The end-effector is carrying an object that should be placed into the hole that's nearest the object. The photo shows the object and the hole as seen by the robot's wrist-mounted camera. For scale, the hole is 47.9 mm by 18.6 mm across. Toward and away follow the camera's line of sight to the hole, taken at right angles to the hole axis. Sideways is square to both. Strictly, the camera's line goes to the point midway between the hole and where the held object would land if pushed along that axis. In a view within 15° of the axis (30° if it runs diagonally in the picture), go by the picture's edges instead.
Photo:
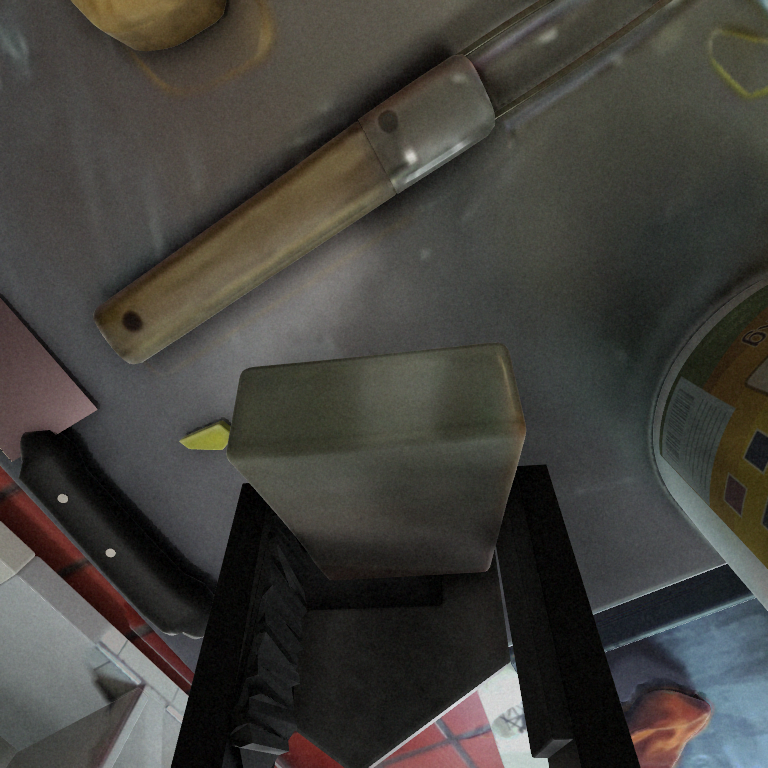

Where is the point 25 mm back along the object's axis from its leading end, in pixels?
x=398, y=518

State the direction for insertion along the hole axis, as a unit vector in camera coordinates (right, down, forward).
[0.11, 0.58, 0.81]

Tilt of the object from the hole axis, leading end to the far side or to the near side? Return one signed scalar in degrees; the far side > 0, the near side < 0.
1

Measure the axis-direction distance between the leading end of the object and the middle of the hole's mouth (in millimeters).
0.9 mm

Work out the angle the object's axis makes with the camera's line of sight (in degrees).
16 degrees

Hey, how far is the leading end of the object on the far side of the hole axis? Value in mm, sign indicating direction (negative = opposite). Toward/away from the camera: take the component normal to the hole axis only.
1.5

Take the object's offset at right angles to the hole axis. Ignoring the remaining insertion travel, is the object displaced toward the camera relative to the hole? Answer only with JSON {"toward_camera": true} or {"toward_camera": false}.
{"toward_camera": false}

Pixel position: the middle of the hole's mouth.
x=359, y=574

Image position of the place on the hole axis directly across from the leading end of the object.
x=358, y=573

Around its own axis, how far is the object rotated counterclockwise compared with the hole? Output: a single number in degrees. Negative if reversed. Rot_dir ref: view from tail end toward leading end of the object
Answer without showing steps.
1

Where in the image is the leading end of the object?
x=405, y=546
